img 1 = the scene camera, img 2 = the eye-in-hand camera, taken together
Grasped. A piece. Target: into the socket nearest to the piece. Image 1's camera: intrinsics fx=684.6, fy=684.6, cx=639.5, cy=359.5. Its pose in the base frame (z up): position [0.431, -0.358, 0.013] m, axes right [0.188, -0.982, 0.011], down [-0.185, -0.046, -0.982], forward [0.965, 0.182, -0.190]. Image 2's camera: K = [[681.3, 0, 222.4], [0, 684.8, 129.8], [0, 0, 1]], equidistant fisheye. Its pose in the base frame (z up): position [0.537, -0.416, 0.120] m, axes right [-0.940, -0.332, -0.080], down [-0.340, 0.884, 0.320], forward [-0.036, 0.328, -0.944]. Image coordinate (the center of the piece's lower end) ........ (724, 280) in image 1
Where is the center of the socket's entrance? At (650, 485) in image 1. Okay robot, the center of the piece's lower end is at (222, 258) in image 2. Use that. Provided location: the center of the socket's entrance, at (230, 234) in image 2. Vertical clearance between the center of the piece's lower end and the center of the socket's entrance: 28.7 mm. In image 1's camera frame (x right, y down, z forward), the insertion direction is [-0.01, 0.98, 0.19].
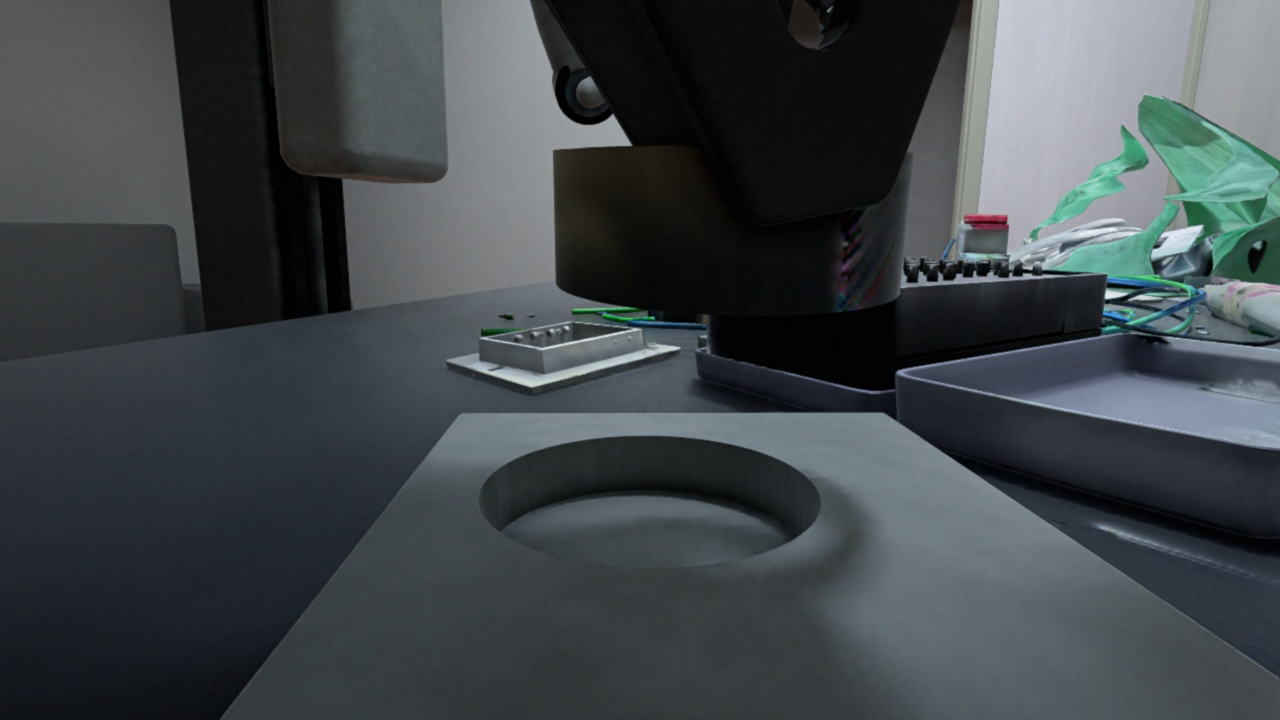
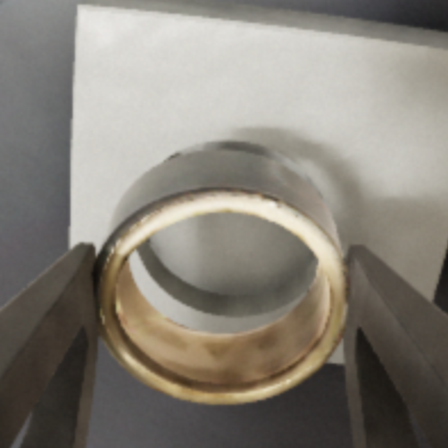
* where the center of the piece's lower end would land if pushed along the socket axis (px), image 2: (232, 197)
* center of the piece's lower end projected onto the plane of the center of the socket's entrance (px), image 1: (717, 483)
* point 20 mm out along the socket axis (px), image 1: (652, 345)
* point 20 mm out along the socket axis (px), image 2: (224, 278)

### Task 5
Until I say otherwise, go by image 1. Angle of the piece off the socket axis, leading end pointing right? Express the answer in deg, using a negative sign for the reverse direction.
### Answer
-0.3

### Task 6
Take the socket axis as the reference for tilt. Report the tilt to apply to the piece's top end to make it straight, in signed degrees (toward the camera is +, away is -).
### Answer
-4.7°

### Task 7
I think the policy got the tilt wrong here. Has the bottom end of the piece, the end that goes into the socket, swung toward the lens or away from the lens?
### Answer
away
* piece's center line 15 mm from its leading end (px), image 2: (222, 302)

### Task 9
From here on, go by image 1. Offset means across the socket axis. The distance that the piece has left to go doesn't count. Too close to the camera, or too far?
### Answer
Too far.

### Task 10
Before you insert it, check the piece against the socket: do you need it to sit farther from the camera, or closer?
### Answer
Closer

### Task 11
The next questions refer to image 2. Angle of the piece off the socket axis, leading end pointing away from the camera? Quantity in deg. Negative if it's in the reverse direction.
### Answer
-0.1
